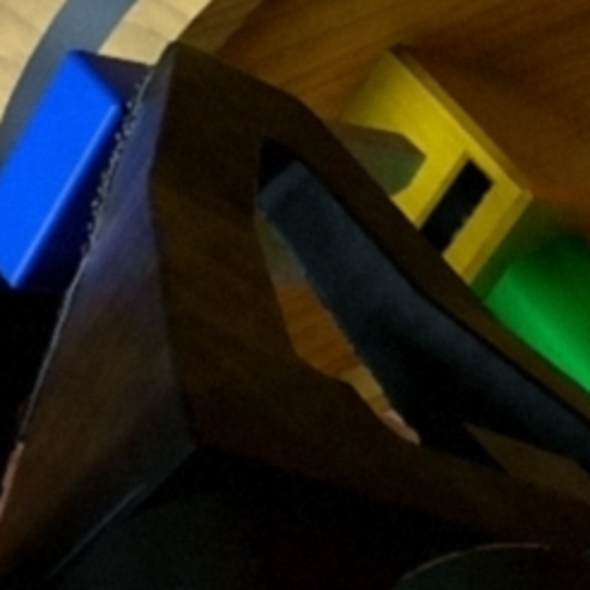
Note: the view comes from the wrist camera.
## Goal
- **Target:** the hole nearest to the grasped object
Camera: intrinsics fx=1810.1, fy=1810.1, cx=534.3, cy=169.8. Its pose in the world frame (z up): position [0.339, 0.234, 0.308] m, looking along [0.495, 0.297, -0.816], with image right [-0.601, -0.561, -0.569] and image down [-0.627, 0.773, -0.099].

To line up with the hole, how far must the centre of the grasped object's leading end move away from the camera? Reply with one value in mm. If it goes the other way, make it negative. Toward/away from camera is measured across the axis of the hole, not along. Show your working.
Leading end at (382, 214), hole at (431, 234)
Gap along the axis ≈ 15.2 mm
Pushed straight in, it lands at (461, 224)
Its miss has a component of 28.8 px towards the camera
Scale that way ≈ 6.4 px/mm
Offset = 28.8 / 6.4 = 4.5 mm
=> 4.5
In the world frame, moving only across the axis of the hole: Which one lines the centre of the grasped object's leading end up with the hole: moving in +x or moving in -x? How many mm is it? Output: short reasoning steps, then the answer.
Move down in the image ≈ 1.7 mm, along [-0.57, 0.82, 0.00]
Move away from the camera ≈ 4.5 mm, along [0.82, 0.57, 0.00]
x: 1.7 × -0.57 + 4.5 × 0.82 = 2.7 mm
=> +x, 2.7 mm
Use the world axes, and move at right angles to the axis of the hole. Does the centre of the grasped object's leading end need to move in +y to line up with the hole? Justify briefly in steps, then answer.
Move down in the image ≈ 1.7 mm, along [-0.57, 0.82, 0.00]
Move away from the camera ≈ 4.5 mm, along [0.82, 0.57, 0.00]
y: 1.7 × 0.82 + 4.5 × 0.57 = 4.0 mm
=> yes
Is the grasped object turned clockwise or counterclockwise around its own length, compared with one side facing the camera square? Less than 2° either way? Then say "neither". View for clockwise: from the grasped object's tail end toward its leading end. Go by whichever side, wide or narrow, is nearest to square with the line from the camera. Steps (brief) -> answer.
Across its leading end, its midline runs from (341, 279) to (425, 148)
Square to the camera, that would run from (371, 295) to (393, 133)
So it's rolled about 31° clockwise
=> clockwise
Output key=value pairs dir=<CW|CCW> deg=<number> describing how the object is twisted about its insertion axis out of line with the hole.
dir=CCW deg=3
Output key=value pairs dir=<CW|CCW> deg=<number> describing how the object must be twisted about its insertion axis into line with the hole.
dir=CW deg=3
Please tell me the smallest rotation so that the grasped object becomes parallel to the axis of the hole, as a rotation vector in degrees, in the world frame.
[0, 0, 0]
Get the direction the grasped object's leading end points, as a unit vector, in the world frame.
[0.00, 0.01, -1.00]
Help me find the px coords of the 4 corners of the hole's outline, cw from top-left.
(465, 154), (491, 182), (397, 313), (372, 285)
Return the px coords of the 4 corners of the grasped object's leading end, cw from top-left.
(417, 141), (433, 156), (348, 287), (334, 271)
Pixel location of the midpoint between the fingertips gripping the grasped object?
(140, 170)
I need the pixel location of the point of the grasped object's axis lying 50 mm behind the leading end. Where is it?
(44, 169)
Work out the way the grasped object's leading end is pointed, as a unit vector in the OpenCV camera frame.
[0.56, 0.10, 0.82]
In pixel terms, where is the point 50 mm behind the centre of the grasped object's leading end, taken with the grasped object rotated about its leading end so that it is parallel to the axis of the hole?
(42, 172)
